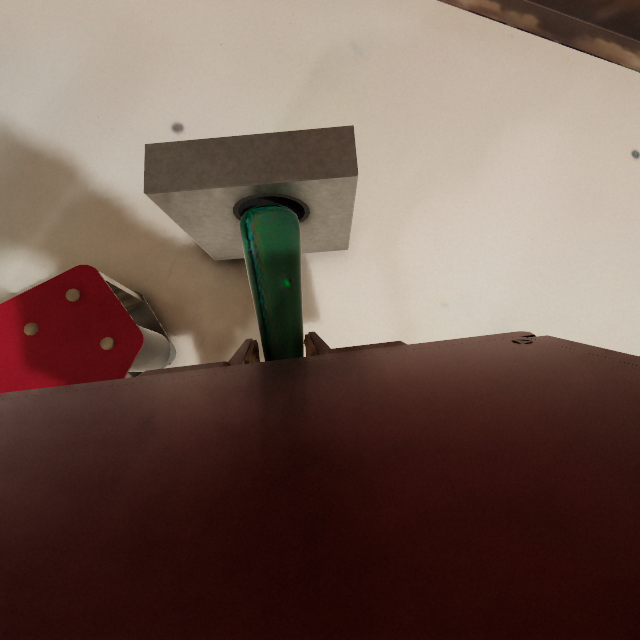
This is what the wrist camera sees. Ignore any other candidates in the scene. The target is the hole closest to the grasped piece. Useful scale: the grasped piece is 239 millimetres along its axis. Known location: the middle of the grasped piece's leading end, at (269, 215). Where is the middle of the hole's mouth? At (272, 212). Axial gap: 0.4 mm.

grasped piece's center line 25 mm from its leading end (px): (273, 259)
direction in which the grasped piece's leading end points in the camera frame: [-0.13, -0.98, 0.16]
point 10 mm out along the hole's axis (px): (272, 230)
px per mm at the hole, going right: 1.9
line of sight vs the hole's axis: 61 deg
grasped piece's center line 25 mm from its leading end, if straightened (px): (271, 259)
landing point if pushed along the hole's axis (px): (269, 214)
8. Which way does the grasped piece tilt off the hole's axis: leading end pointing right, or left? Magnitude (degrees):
3 deg left
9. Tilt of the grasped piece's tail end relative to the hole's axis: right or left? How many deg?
3 deg right
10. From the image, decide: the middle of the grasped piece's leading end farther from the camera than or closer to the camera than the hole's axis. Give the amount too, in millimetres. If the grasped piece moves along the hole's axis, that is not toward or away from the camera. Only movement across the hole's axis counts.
2.2 mm farther
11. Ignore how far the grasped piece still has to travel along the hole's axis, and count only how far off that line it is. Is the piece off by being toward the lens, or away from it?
Away from the lens, 2.2 mm.
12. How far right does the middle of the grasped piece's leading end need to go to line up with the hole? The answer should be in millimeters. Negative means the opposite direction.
1.7
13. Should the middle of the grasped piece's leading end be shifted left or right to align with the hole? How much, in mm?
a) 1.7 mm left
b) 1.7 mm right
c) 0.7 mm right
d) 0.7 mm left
b
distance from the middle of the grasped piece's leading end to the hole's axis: 2.8 mm
